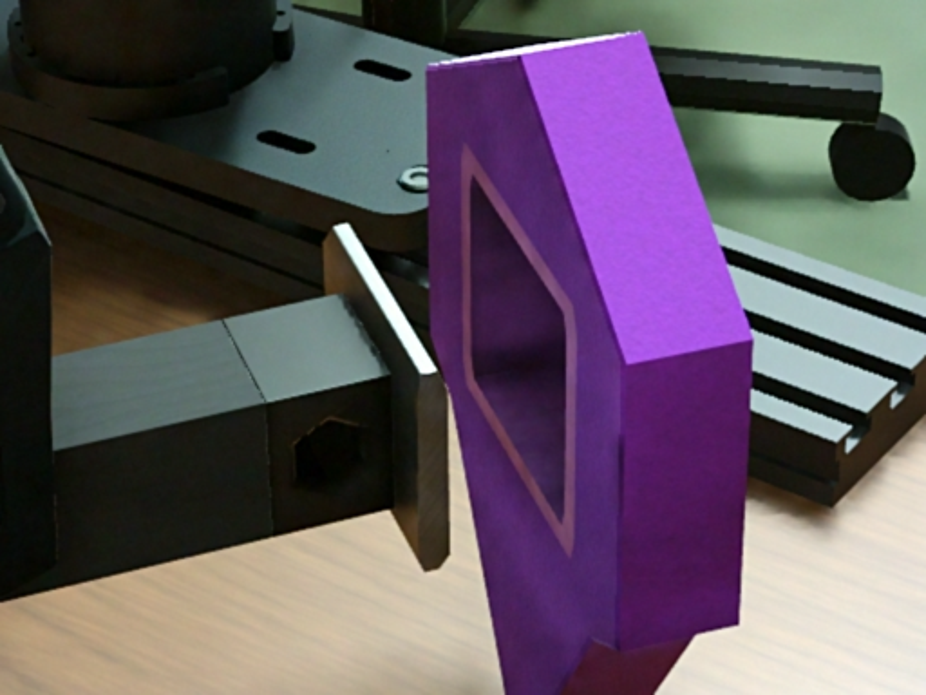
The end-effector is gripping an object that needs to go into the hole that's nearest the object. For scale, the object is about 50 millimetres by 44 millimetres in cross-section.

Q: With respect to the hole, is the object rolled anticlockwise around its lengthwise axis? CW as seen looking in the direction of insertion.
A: no

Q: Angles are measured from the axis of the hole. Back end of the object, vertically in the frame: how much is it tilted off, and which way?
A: 2°, down

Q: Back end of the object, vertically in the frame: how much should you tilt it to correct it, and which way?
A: 2°, up

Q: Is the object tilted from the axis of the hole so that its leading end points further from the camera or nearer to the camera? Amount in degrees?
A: 1° further

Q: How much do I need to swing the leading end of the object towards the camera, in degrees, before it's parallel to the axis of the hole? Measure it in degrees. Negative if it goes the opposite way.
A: 1
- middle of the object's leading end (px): (401, 393)
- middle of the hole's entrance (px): (516, 347)
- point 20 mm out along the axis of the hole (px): (410, 368)
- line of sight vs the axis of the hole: 74°
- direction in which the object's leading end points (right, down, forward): [0.94, -0.21, 0.27]
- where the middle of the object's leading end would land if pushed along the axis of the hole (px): (521, 369)
